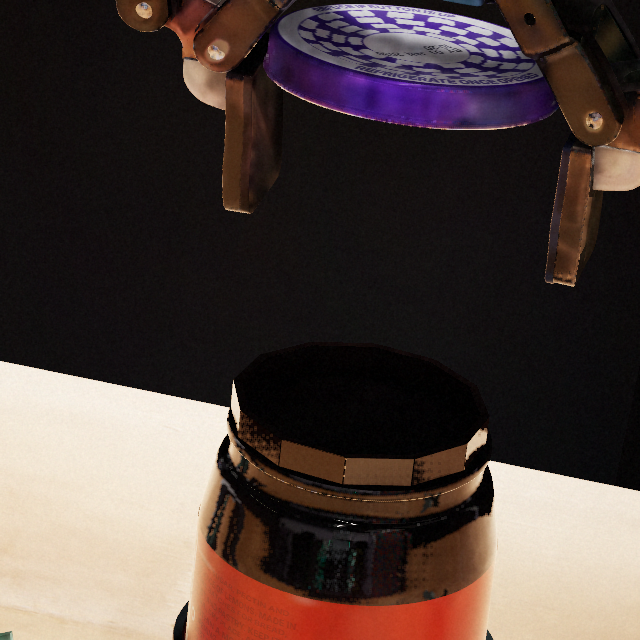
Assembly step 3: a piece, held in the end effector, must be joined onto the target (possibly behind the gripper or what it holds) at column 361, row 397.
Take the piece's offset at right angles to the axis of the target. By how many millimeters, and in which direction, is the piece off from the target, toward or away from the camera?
11.4 mm away from the camera
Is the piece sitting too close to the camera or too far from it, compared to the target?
Too far
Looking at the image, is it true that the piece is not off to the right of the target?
No
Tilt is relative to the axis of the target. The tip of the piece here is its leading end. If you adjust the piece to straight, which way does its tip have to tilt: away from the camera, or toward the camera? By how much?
Away from the camera, 4 degrees
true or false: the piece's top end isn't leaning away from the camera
false
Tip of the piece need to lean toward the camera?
No
